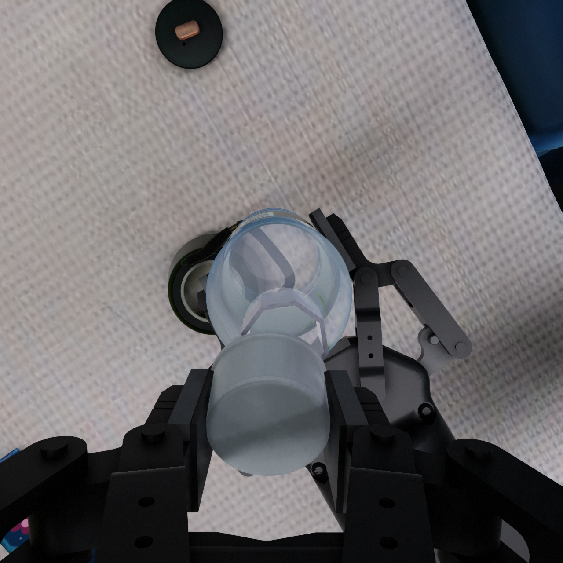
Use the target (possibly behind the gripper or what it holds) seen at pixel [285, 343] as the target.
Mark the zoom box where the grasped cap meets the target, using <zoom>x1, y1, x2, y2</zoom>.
<zoom>120, 240, 370, 490</zoom>
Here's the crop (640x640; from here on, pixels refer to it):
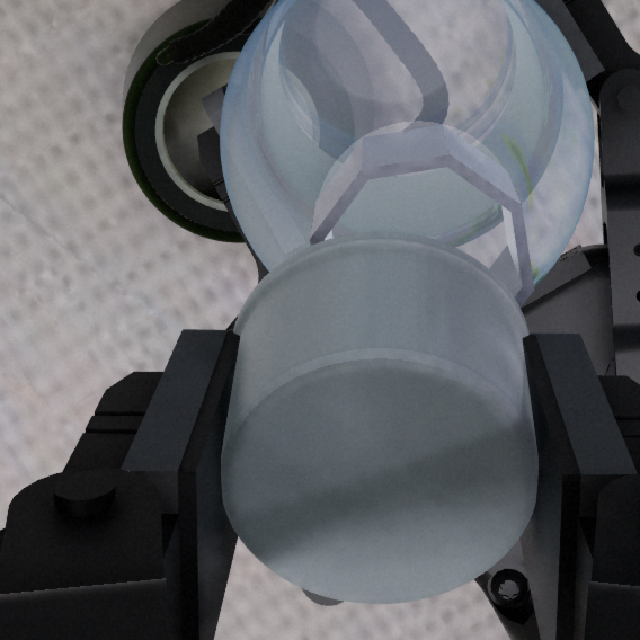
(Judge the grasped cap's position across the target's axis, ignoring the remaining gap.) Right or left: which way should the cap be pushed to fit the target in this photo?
It should be pushed to the right.
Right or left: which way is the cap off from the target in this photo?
It's off to the left.
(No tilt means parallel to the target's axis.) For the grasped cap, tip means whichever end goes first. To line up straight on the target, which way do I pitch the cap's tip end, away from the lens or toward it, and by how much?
Away from the lens, 14°
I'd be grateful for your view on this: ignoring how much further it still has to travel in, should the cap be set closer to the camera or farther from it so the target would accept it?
closer
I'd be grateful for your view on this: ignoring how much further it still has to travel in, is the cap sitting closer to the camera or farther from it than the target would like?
farther
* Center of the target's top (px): (422,265)
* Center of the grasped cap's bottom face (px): (381,359)
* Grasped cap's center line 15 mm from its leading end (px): (380,446)
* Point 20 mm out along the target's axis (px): (429,324)
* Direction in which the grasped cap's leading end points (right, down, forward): [-0.01, -0.43, 0.90]
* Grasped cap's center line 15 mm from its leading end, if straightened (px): (381,414)
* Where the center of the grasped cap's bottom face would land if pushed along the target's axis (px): (381,336)
